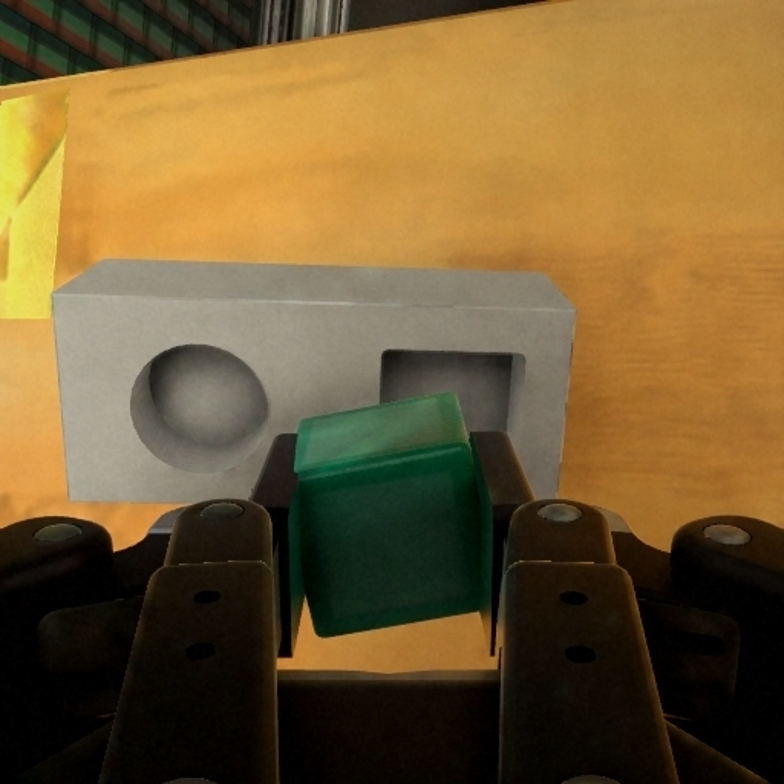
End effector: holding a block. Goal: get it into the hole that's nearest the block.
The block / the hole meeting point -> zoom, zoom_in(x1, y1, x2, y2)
zoom_in(160, 170, 600, 610)
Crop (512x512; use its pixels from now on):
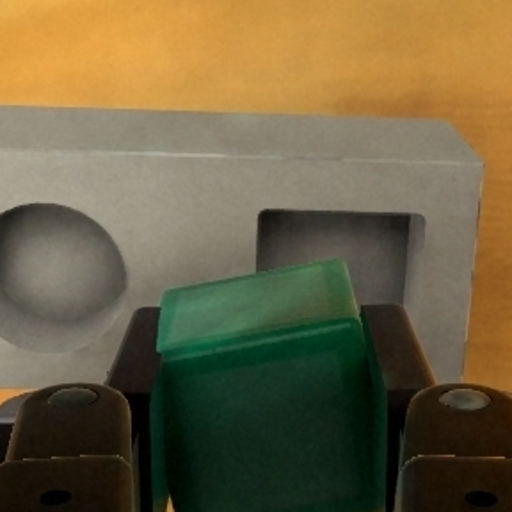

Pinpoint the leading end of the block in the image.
(268, 356)

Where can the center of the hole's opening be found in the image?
(337, 287)

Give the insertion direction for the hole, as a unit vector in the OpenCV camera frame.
[-0.02, -0.32, 0.95]

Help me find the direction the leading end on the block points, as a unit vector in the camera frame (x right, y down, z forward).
[0.00, -0.27, 0.96]

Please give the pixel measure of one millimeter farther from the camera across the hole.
5.2

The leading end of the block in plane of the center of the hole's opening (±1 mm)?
no

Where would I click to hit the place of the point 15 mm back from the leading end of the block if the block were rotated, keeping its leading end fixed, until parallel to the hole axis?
(270, 399)

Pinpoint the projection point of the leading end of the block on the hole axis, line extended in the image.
(353, 355)

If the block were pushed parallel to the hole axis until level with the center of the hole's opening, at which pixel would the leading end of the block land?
(265, 287)

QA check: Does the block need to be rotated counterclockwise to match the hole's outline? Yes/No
No

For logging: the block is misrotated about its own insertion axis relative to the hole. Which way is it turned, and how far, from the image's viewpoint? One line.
counterclockwise 13 degrees

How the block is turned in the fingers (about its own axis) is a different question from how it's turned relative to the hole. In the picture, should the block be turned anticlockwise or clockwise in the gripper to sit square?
clockwise

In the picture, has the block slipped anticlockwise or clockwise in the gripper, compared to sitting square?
anticlockwise

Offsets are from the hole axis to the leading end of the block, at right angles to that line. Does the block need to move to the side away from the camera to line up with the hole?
Yes

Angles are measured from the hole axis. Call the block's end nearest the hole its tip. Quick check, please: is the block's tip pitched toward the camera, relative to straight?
No
